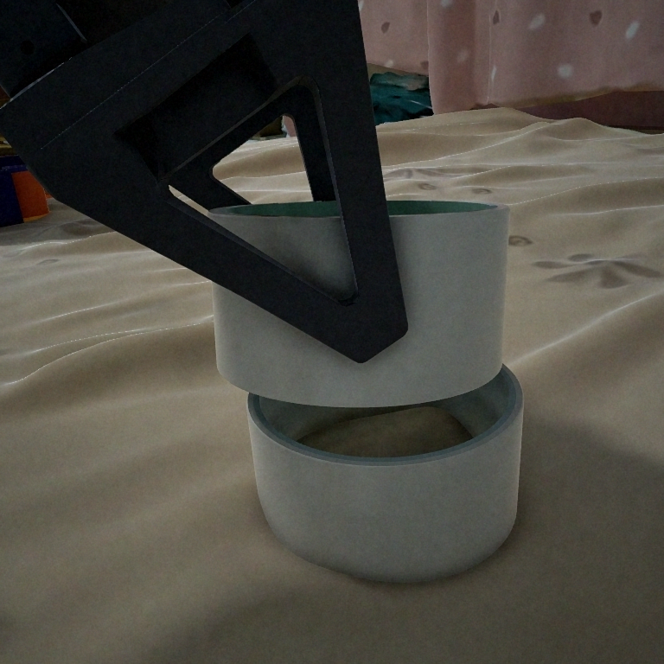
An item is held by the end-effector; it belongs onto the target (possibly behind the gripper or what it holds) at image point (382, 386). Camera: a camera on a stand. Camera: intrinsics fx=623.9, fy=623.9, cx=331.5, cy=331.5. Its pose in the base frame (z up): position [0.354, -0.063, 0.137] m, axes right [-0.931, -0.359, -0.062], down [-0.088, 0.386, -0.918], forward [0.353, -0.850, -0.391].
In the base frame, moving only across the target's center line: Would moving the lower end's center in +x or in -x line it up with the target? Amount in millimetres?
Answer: -x, 8.0 mm

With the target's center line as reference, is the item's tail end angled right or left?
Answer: Right

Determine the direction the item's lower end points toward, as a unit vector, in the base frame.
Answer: [-0.01, 0.16, -0.99]

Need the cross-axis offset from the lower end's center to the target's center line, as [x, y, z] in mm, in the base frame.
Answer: [-8.0, 1.4, 0.0]

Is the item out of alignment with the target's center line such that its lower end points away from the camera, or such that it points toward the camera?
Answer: Toward

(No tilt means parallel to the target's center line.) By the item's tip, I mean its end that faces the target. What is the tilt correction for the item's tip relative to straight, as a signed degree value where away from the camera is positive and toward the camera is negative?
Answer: +9°

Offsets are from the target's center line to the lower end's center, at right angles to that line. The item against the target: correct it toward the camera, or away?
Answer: toward the camera
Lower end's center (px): (358, 357)
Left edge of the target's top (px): (246, 391)
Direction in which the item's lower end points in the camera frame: [0.02, 0.97, 0.25]
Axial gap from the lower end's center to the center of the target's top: 8.6 mm
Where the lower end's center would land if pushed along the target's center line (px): (359, 381)
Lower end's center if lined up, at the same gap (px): (381, 361)
